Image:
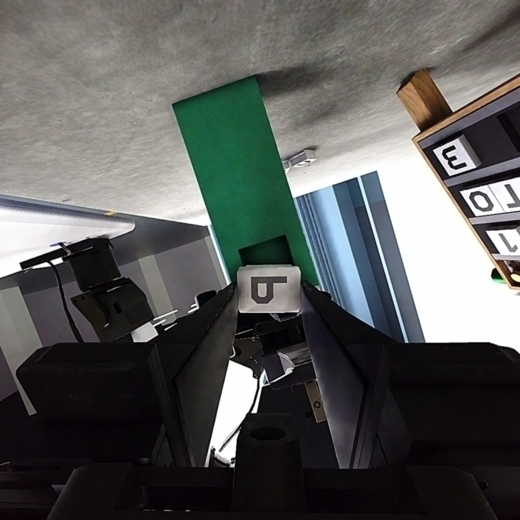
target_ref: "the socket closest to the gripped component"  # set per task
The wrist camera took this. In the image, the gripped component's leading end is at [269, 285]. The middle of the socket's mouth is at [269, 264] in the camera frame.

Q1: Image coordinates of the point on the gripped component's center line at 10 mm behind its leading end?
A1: [269, 289]
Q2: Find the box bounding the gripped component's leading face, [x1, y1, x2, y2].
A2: [246, 264, 291, 307]
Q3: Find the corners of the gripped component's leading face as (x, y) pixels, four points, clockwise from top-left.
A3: [246, 265], [291, 264], [291, 306], [247, 307]
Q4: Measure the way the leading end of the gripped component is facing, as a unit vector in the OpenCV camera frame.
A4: [0.03, -0.09, 1.00]
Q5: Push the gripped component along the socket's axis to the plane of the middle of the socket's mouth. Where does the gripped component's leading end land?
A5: [268, 284]
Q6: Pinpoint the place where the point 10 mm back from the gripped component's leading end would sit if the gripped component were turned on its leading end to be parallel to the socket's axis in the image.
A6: [269, 289]
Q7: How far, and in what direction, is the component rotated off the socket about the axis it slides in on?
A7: 17 degrees clockwise
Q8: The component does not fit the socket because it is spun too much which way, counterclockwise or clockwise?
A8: clockwise
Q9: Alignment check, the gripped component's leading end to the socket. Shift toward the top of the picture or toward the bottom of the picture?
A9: Up
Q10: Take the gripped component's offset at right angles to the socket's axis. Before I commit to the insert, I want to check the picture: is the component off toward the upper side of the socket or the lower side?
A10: It's off toward the lower side in the picture.
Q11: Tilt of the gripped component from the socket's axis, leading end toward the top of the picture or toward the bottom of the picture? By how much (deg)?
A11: 0°
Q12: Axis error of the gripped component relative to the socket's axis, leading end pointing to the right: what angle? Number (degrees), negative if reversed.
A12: +1
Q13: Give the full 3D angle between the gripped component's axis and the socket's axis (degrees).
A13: 1°
